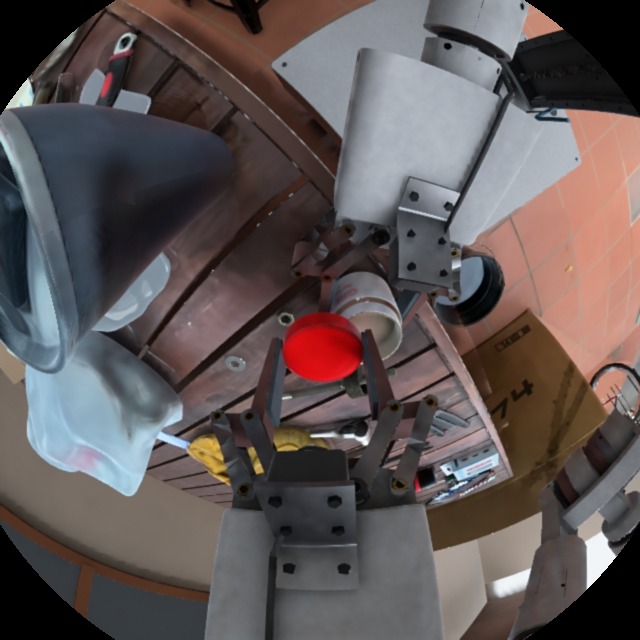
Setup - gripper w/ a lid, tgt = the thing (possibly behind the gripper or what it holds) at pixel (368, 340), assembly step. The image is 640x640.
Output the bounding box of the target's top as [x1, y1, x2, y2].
[333, 311, 402, 364]

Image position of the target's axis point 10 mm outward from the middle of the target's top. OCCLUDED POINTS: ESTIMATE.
(370, 349)

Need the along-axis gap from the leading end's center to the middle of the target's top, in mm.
3.2 mm

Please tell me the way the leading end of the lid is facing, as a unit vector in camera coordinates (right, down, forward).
[0.00, -0.61, 0.79]

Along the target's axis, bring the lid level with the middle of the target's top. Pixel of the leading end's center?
(322, 341)

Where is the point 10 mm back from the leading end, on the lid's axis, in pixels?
(322, 353)

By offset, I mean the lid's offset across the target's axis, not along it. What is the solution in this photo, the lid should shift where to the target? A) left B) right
B

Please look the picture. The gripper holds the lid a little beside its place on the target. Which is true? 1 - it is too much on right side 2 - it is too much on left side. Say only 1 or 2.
2

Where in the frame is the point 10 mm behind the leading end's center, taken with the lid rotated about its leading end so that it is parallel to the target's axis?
(322, 353)

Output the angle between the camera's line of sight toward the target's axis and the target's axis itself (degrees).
41.8 deg

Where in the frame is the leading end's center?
(322, 343)

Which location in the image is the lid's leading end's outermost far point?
(327, 369)

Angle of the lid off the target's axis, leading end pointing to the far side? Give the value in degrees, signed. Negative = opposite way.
-1.1

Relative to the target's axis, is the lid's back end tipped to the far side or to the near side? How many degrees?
far side, 1.1 deg

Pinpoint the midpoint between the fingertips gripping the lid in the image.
(322, 342)
